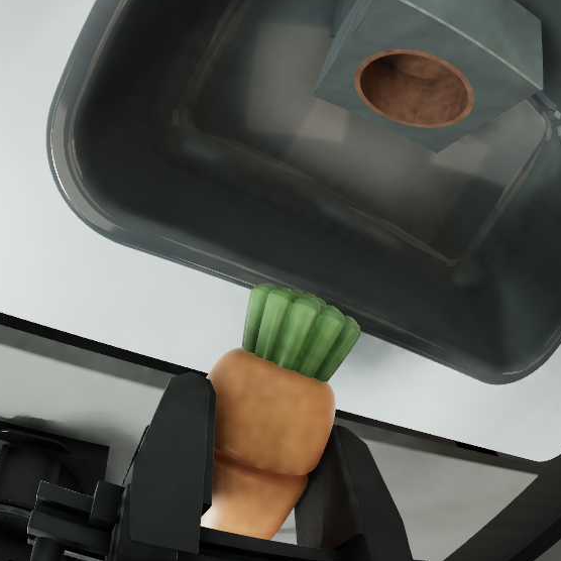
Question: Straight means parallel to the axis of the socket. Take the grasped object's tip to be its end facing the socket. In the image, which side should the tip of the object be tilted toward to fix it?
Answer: Left
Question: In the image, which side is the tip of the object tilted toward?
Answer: Right
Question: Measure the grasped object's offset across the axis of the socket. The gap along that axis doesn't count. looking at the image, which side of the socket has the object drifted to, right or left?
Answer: left
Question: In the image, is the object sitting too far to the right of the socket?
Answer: No
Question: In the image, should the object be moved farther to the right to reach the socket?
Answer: Yes
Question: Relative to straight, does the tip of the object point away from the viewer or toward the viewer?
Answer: toward
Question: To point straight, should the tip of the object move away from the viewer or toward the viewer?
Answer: away
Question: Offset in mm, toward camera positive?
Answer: 3.0 mm
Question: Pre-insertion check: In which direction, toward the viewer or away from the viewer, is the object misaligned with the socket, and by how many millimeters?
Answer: Toward the viewer, 3.0 mm
